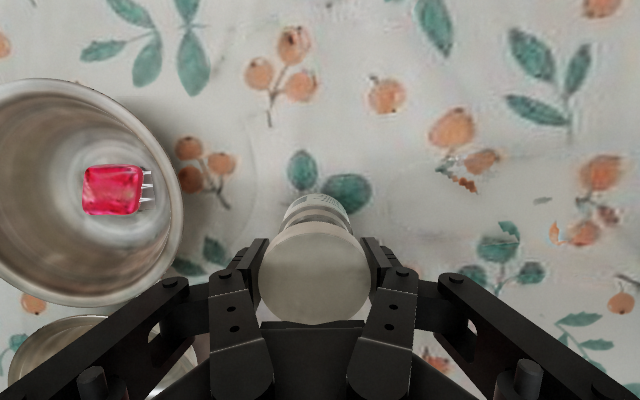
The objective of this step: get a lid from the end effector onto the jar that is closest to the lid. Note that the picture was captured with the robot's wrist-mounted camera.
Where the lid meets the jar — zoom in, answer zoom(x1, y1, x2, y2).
zoom(240, 160, 400, 320)
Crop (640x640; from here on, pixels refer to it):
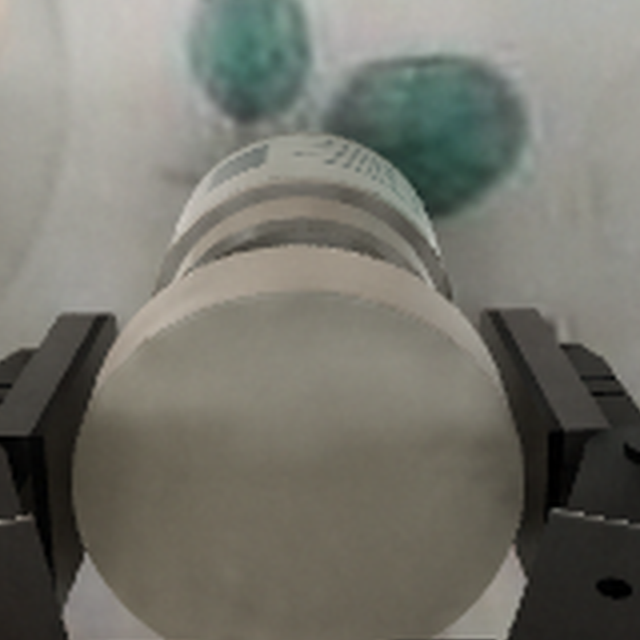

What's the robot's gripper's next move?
Tilt the lid's rear end 5° towards the camera, pivoting on its leading end. Shift the lid 2 mm away from the camera. Then push it straight on.
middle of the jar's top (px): (301, 357)
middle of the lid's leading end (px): (299, 438)
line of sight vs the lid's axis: 32°
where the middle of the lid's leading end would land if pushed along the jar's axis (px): (302, 346)
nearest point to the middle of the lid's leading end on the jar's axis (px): (298, 450)
